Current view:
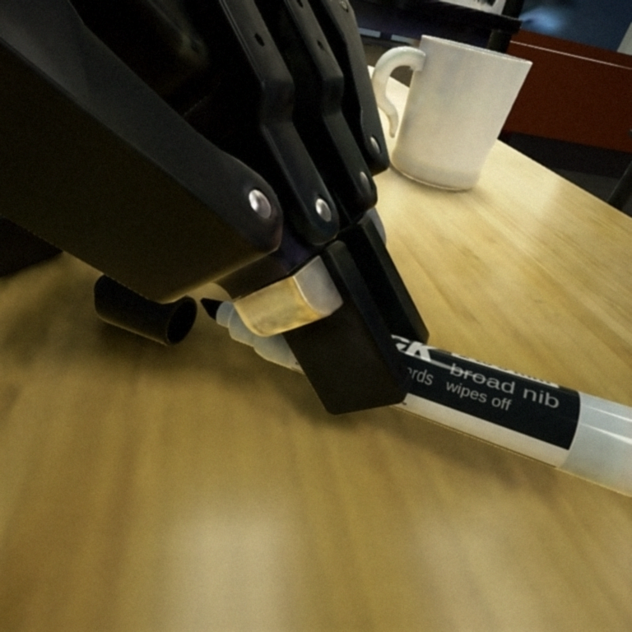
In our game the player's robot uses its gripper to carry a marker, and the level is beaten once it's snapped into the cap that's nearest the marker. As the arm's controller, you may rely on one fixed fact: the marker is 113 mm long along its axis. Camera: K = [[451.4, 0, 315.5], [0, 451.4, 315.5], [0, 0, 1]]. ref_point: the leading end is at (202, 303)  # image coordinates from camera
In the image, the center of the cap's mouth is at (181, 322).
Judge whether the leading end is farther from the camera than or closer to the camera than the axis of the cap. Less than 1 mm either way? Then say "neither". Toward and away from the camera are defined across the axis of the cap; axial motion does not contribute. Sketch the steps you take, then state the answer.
Leading end at (202, 303), cap at (181, 322)
Gap along the axis ≈ 4.6 mm
Pushed straight in, it lands at (188, 297)
Its miss has a component of 4.7 px closer to the camera
Scale that way ≈ 1.7 px/mm
Offset = 4.7 / 1.7 = 2.8 mm
So: Closer
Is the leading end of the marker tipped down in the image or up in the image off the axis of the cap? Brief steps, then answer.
Leading end at (202, 303)
50 mm back along its center line: (368, 359)
If it were straight, that would be at (363, 376)
The difference has a component of 16.3 px up in the image
At about 3.91 px/mm, that's 16.3 / 3.91 = 4.2 mm
Its rear end leans asin(4.2 / 50) = 5° that way, so its leading end points down in the image
So: Down
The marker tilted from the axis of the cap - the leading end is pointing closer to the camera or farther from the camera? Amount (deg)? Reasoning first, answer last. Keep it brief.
If it were straight, the marker would be seen about 63° from end-on
It's seen about 59° from end-on
Its rear end leans 63 - 59 = 4° closer to the camera, so its leading end points farther from the camera
So: Farther, 4 degrees
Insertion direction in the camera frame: [-0.89, -0.38, 0.23]
